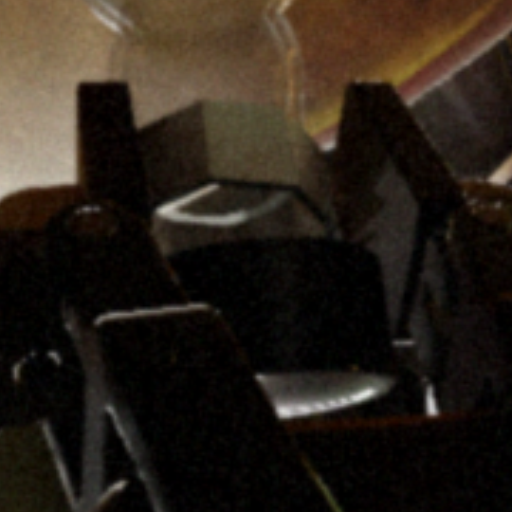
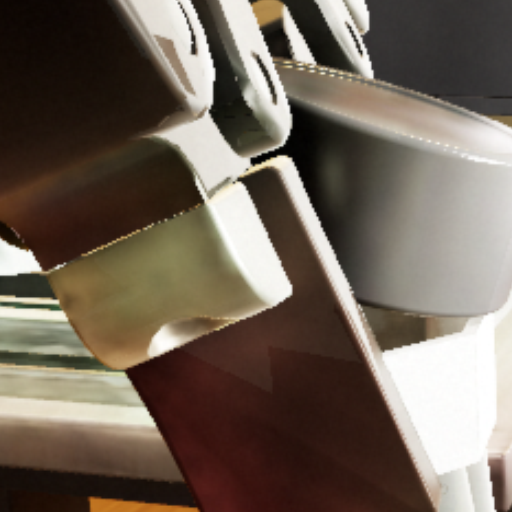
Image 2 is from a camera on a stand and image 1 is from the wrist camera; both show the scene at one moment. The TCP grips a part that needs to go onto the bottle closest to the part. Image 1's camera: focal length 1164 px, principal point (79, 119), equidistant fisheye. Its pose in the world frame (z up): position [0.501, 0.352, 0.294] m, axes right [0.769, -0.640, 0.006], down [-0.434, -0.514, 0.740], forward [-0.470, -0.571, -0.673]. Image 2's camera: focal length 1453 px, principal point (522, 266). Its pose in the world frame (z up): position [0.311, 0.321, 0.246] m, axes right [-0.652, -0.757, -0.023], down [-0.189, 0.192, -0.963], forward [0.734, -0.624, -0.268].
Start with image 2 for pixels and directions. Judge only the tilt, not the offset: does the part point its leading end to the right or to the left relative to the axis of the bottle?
Left
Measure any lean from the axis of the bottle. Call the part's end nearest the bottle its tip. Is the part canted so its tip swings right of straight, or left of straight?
Left
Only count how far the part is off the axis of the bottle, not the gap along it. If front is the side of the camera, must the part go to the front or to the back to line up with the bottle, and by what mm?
To the front, 3 mm.
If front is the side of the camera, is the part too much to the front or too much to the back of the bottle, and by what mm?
Too much to the back, 3 mm.
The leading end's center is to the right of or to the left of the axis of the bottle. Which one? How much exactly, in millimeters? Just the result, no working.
0 mm
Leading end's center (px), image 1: (251, 275)
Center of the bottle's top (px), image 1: (228, 245)
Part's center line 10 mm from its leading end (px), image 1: (258, 347)
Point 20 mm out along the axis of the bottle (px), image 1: (241, 371)
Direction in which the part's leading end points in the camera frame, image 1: [-0.04, -0.91, 0.41]
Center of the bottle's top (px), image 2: (351, 314)
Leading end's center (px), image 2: (345, 258)
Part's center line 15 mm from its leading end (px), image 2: (383, 123)
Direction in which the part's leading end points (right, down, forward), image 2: [-0.29, 0.93, 0.21]
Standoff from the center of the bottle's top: 5 mm
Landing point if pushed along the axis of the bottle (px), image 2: (348, 307)
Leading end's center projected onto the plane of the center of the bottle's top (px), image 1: (247, 242)
